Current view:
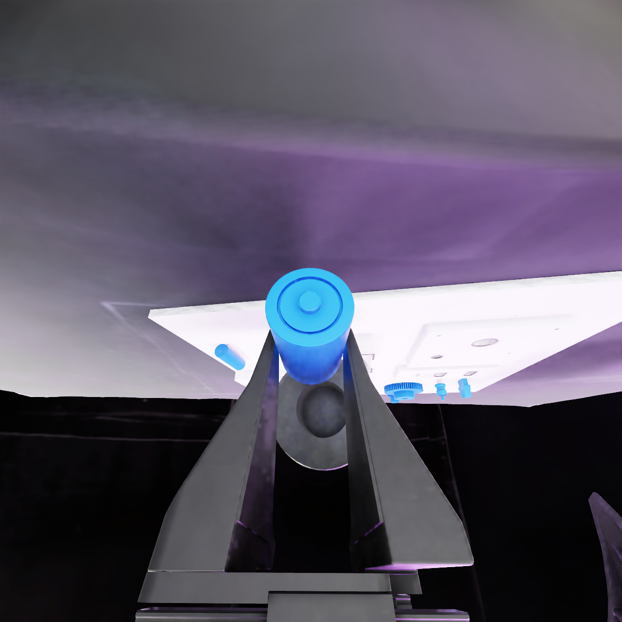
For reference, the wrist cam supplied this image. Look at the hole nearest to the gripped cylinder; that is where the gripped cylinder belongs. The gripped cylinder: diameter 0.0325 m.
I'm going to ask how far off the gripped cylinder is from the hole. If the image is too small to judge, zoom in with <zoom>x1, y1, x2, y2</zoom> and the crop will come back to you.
<zoom>210, 260, 410, 460</zoom>
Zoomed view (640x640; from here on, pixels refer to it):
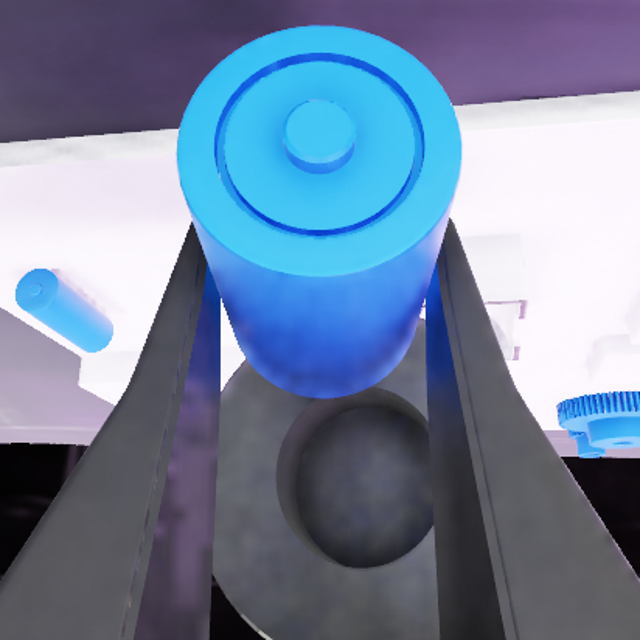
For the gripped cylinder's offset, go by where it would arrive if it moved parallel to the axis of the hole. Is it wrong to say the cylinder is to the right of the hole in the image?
Yes
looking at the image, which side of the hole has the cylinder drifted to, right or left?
left
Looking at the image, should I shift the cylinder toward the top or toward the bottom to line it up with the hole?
Shift it toward the bottom of the image.
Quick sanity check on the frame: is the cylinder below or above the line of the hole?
Above
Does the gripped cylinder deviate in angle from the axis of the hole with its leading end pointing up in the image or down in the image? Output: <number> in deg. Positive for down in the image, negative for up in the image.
0
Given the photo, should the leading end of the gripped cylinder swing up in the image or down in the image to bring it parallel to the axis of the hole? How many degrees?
0°
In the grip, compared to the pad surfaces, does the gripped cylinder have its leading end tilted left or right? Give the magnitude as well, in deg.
0°
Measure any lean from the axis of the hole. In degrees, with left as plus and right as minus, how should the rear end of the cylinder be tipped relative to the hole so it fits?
+9°
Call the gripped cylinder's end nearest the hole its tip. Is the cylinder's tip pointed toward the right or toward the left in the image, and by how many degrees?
Toward the left, 9°
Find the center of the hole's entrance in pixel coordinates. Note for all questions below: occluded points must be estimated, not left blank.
(359, 472)
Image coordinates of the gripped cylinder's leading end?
(324, 304)
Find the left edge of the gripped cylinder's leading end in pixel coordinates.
(229, 304)
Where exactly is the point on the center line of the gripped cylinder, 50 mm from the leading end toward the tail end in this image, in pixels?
(320, 172)
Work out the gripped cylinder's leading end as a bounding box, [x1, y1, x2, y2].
[230, 219, 418, 400]
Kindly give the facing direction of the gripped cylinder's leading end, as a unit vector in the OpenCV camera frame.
[0.01, 0.47, 0.88]
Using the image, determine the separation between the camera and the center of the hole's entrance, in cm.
17.8 cm
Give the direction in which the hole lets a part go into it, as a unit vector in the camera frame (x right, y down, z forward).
[0.16, 0.46, 0.88]
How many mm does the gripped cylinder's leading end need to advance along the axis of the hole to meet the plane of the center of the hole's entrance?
Unclear from nearly end-on: probably 33 to 52 mm. A side view would settle it.
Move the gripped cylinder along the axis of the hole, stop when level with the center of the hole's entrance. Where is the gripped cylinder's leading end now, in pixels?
(352, 357)
